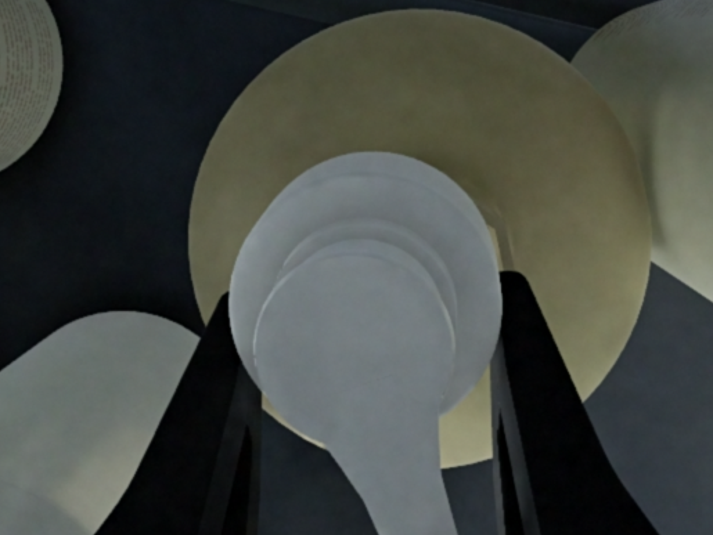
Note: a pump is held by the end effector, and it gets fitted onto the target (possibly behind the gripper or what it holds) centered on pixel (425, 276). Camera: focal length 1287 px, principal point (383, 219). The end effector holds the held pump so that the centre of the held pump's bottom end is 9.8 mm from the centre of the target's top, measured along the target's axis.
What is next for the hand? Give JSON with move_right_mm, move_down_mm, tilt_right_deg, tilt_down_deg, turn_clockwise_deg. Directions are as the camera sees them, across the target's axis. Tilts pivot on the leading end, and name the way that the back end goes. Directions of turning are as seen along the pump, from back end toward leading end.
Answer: {"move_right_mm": 6.5, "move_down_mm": 1.7, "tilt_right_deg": 2, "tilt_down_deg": -2, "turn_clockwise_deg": 0}
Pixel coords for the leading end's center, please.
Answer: (373, 274)
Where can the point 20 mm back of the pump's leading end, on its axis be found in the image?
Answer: (364, 308)
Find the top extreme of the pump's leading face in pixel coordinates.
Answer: (373, 151)
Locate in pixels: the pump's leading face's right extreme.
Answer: (496, 274)
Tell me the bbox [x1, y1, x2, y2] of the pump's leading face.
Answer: [251, 151, 496, 392]
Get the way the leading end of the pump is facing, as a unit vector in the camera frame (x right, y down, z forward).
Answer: [0.04, -0.14, 0.99]
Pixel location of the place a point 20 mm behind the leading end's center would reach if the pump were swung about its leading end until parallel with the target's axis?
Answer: (370, 301)
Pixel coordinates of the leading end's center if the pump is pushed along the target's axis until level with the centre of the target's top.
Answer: (374, 262)
